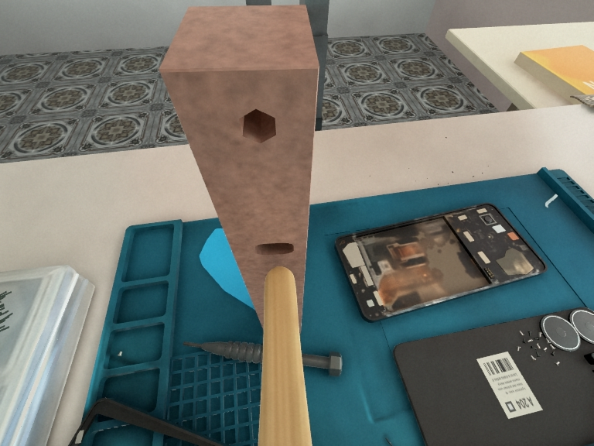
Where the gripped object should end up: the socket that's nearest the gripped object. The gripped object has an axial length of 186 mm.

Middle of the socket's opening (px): [274, 249]
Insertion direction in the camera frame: [-0.06, -0.82, 0.57]
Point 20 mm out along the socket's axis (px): [275, 307]
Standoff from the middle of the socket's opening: 5.8 mm
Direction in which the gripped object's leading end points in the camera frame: [-0.07, -0.73, 0.68]
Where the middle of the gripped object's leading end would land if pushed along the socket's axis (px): [279, 253]
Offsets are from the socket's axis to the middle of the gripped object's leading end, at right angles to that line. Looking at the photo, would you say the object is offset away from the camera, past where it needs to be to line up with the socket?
Yes
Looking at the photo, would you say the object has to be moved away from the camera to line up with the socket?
No
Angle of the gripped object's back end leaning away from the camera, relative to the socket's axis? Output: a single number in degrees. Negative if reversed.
-8.0
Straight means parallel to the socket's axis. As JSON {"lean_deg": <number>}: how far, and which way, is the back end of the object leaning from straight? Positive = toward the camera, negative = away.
{"lean_deg": 8.0}
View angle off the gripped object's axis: 56.6 degrees
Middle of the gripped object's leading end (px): [279, 268]
